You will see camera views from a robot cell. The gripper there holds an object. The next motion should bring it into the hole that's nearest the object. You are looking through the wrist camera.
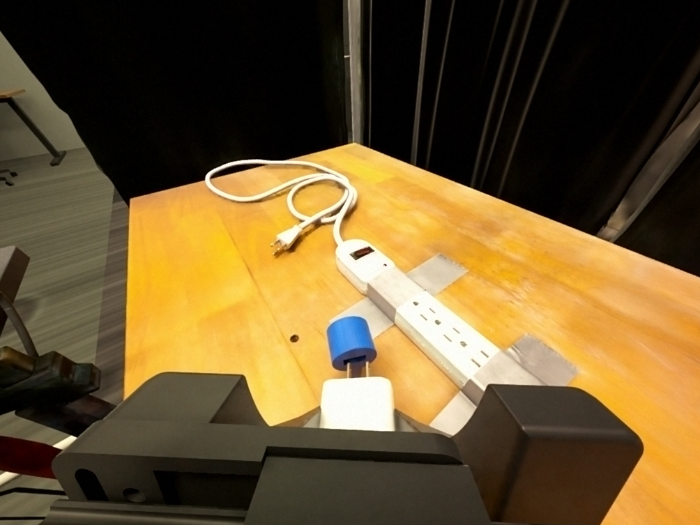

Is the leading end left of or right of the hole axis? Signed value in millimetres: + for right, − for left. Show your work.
Leading end at (358, 362), hole at (354, 360)
Gap along the axis ≈ 2.3 mm
Pushed straight in, it lands at (357, 359)
Its miss has a component of 3.0 px right
Scale that way ≈ 1.46 px/mm
Offset = 3.0 / 1.46 = 2.1 mm
Final answer: 2.1
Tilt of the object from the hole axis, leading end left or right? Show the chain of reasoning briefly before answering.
Leading end at (358, 362)
30 mm back along its center line: (357, 412)
If it were straight, that would be at (371, 411)
The difference has a component of 13.0 px left
At about 1.72 px/mm, that's 13.0 / 1.72 = 7.6 mm
Its tail end leans asin(7.6 / 30) = 15° that way, so its leading end points right
Final answer: Right
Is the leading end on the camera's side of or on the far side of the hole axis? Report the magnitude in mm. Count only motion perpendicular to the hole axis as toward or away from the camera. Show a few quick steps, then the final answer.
Leading end at (358, 362), hole at (354, 360)
Gap along the axis ≈ 2.3 mm
Pushed straight in, it lands at (357, 359)
Its miss has a component of 0.4 px away from the camera
Scale that way ≈ 0.65 px/mm
Offset = 0.4 / 0.65 = 0.6 mm
Final answer: 0.6 mm to the far side
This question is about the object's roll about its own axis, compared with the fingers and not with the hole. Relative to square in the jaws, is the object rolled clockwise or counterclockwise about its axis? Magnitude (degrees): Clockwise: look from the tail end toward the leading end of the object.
13° counterclockwise
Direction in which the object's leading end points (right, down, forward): [0.04, -0.66, 0.75]
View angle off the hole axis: 66°
